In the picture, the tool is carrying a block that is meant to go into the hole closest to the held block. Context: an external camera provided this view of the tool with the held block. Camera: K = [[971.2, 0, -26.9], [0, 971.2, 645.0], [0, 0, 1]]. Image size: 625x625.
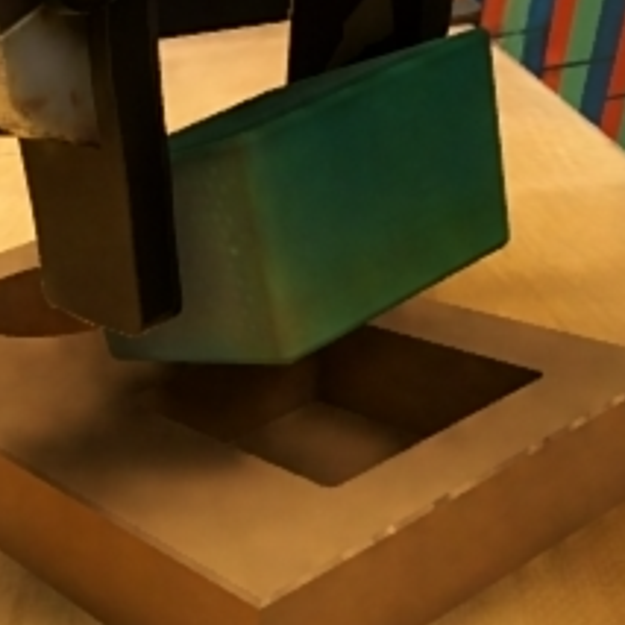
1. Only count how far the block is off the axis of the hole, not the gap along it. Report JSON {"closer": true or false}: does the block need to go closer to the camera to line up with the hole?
{"closer": true}
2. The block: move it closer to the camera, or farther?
Closer
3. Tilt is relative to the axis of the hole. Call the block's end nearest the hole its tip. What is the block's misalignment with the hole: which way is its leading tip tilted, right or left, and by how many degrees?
Right, 13 degrees
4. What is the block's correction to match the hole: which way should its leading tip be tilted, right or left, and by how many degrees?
Left, 13 degrees
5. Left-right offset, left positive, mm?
4.6 mm
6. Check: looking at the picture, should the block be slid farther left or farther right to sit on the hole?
Farther right
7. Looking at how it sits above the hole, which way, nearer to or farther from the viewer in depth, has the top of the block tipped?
Away from the viewer
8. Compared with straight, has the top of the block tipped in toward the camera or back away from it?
It has tipped 6 degrees back away from the camera.
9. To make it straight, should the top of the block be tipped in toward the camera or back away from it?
It should be tipped 6 degrees in toward the camera.
